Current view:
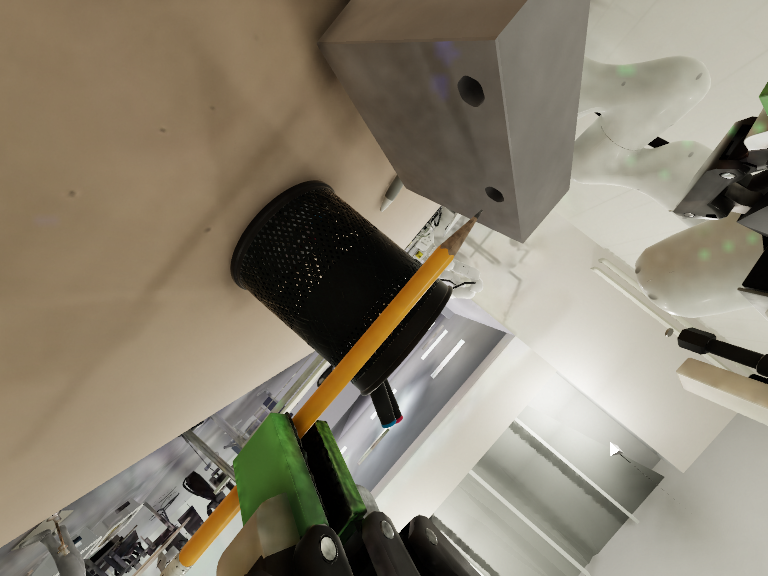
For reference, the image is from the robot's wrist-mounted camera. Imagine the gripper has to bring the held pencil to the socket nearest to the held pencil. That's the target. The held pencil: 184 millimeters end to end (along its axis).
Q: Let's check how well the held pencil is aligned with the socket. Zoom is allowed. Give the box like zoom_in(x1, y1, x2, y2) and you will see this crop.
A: zoom_in(410, 160, 540, 290)
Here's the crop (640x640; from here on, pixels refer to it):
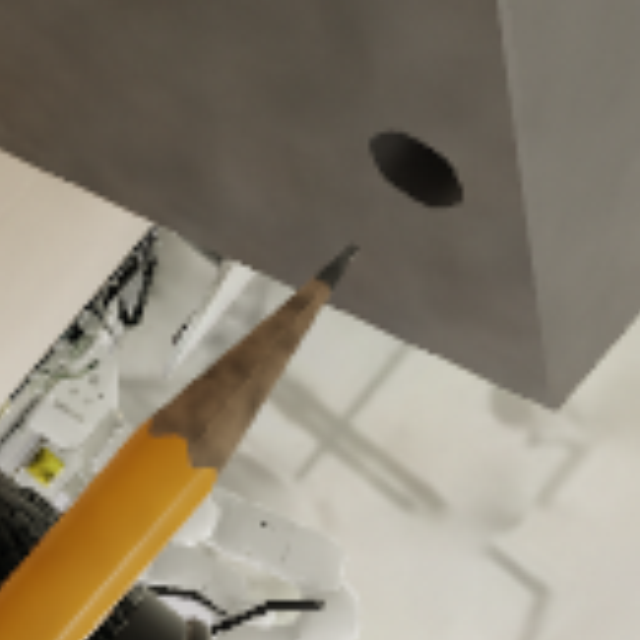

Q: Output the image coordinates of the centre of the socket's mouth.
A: (415, 170)

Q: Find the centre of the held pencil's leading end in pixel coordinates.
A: (355, 246)

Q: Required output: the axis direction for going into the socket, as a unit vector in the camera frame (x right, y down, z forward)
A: [0.64, -0.77, -0.03]

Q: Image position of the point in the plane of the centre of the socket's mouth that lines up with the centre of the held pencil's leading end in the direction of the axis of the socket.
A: (405, 186)

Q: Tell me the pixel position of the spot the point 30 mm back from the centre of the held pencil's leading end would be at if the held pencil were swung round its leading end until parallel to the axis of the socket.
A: (89, 561)

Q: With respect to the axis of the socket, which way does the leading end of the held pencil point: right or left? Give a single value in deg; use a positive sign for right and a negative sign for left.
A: 0

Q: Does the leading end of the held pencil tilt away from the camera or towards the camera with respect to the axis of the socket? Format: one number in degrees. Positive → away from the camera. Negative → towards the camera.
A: 0

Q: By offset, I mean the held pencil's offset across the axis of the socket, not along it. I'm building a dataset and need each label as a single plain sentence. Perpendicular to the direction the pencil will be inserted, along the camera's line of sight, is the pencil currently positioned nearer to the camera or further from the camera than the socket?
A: It is positioned further from the camera.

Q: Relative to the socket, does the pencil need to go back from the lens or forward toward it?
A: Forward toward the lens, 3 mm.

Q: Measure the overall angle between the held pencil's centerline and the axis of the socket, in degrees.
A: 0°
